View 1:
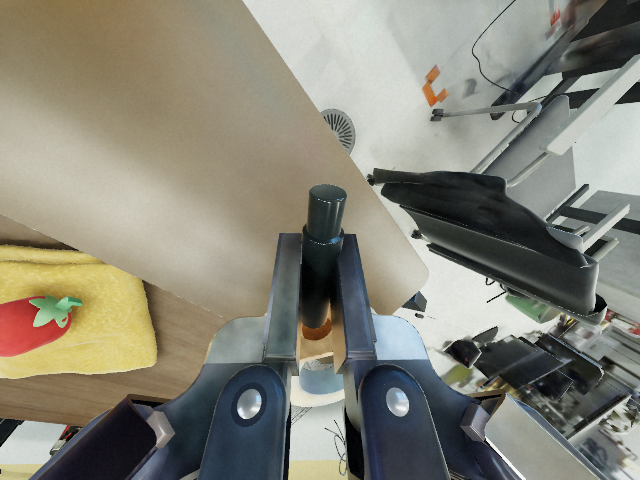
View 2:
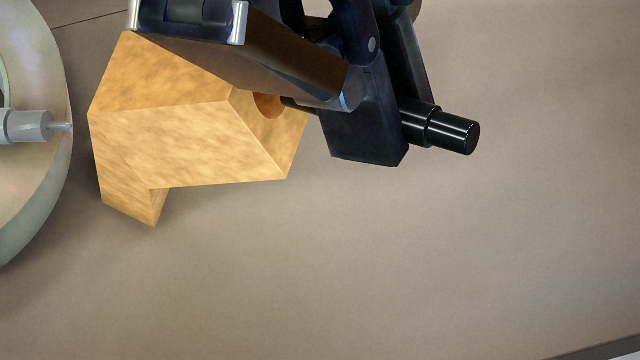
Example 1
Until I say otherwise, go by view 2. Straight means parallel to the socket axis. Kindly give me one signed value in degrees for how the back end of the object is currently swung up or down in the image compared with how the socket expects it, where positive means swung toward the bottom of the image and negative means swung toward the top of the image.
+20°

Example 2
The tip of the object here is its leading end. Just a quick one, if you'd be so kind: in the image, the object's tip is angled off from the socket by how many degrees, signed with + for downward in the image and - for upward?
-20°

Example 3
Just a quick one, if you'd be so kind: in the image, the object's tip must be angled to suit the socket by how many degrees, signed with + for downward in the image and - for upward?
+20°

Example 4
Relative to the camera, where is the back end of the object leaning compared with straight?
Away from the camera
